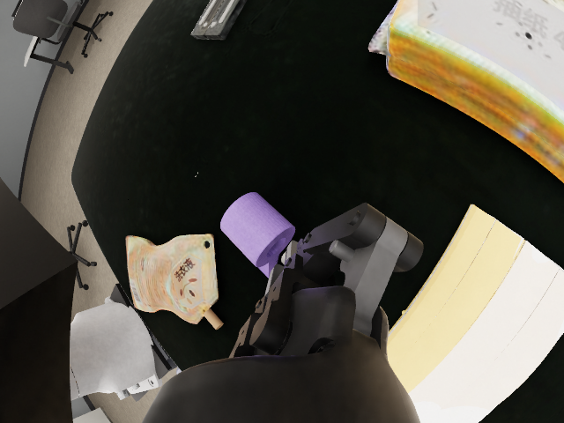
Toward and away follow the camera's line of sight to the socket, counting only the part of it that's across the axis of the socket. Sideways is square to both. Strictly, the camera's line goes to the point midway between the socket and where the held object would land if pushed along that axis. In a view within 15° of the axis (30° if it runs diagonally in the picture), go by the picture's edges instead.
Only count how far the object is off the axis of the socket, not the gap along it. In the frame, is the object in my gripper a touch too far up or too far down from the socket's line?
up

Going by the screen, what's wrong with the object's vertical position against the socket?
It's high

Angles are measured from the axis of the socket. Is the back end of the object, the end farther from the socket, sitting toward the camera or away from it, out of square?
Toward the camera

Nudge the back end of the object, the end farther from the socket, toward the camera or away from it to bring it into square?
Away from it

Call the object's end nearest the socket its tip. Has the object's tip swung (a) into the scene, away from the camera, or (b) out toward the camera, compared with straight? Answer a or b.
a
